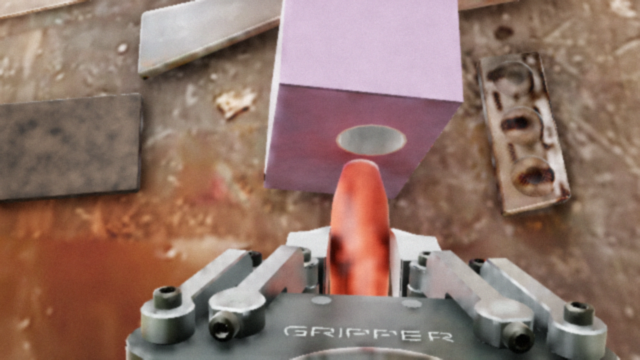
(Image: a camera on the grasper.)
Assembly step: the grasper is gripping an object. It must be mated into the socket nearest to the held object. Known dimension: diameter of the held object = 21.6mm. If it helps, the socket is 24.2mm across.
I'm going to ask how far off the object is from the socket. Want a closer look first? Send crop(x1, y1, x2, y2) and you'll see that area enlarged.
crop(200, 80, 470, 350)
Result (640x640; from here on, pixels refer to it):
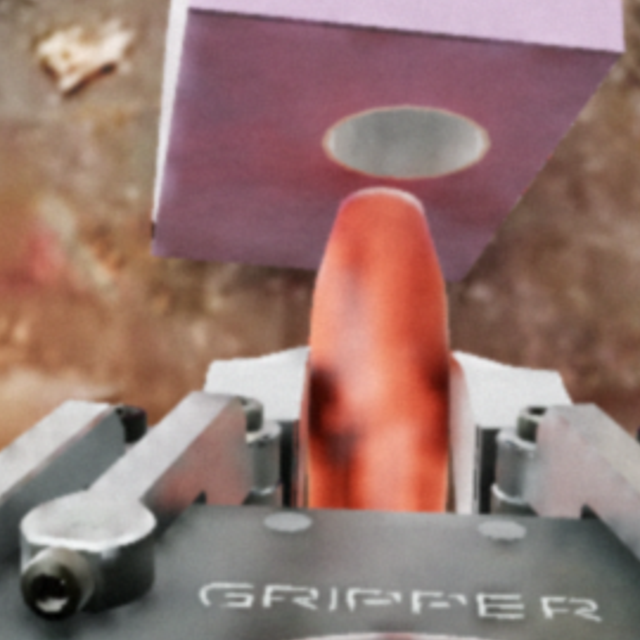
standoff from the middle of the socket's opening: 6.0 mm
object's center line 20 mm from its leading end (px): (379, 318)
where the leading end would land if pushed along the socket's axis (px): (381, 178)

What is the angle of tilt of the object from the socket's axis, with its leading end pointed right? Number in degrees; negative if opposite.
0
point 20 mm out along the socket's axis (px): (405, 262)
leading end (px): (381, 211)

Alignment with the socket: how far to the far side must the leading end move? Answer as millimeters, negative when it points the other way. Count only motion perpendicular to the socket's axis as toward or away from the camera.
-12.7

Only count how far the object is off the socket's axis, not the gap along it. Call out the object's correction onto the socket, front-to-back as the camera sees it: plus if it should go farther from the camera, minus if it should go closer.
-12.7 mm

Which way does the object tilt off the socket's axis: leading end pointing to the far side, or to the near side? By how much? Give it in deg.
far side, 9°

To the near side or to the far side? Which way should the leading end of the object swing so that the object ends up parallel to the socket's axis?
near side
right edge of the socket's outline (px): (484, 144)
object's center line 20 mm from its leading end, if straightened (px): (379, 326)

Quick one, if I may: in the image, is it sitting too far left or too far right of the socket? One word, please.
left

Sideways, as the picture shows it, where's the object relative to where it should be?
Too far left
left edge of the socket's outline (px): (327, 144)
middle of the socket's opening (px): (405, 144)
